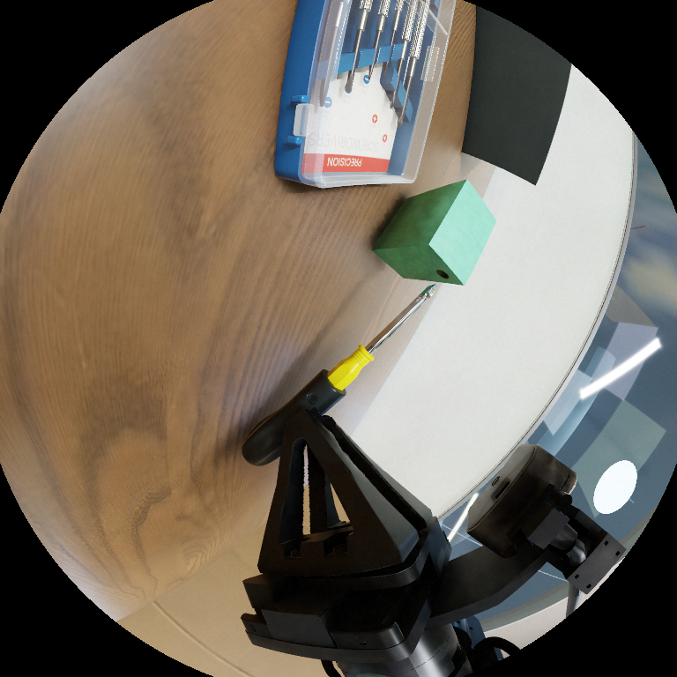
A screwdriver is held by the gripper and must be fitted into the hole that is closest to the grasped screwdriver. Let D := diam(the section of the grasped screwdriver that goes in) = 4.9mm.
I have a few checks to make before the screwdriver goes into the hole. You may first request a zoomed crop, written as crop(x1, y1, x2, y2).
crop(370, 250, 470, 350)
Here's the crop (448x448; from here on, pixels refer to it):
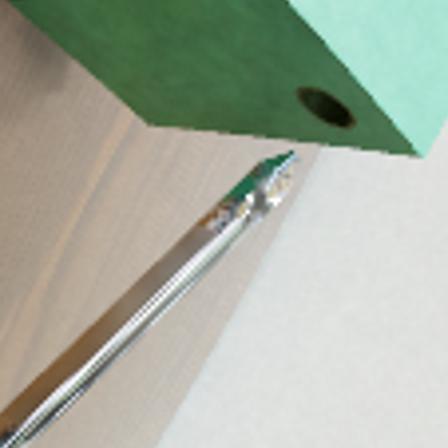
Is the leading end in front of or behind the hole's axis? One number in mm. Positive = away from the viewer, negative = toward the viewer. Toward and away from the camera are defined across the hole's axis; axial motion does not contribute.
-0.1
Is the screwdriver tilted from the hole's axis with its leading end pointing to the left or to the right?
right
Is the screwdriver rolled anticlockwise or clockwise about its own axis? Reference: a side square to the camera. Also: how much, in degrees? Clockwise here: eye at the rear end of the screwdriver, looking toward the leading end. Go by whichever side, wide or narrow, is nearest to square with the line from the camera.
Unclear from this view: somewhere between 64.0° clockwise and 22.0° clockwise. I'd look again from closer, or from another side.
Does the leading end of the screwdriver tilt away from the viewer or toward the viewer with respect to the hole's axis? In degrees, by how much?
toward, 4.5°
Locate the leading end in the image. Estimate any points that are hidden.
[296, 154]
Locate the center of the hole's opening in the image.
[326, 108]
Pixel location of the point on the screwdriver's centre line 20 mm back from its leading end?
[170, 278]
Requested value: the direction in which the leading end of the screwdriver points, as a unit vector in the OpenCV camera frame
[0.71, -0.69, -0.16]
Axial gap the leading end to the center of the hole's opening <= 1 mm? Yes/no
no
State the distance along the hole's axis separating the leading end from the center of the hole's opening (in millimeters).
6.8 mm
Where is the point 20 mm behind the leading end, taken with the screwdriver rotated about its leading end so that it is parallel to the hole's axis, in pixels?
[206, 305]
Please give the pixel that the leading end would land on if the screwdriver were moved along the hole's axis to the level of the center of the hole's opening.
[324, 106]
